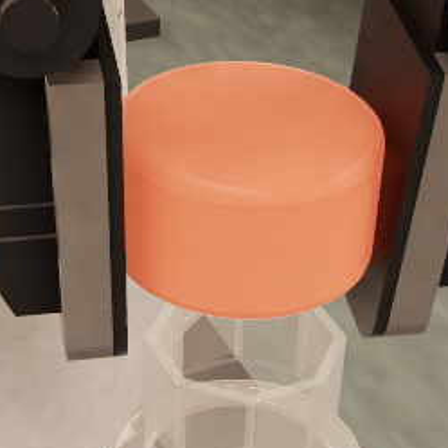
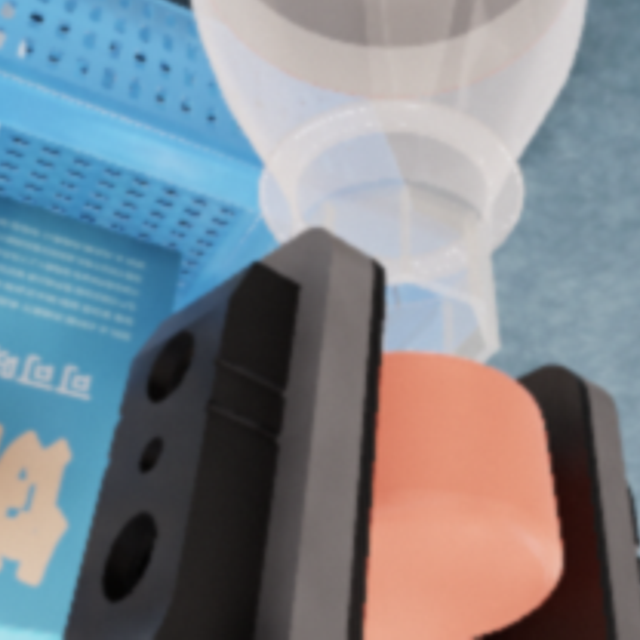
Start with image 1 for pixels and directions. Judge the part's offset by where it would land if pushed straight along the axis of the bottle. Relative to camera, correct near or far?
Near
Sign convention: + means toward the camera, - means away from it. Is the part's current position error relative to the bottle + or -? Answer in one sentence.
The error is -.
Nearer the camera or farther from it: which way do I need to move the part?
Nearer the camera.
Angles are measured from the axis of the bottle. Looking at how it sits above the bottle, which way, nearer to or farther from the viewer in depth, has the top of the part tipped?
Away from the viewer
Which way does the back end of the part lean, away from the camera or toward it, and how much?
Away from the camera, 1.6 degrees.
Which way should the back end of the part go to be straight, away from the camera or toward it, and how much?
Toward the camera, 1.6 degrees.
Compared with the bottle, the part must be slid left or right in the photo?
Right
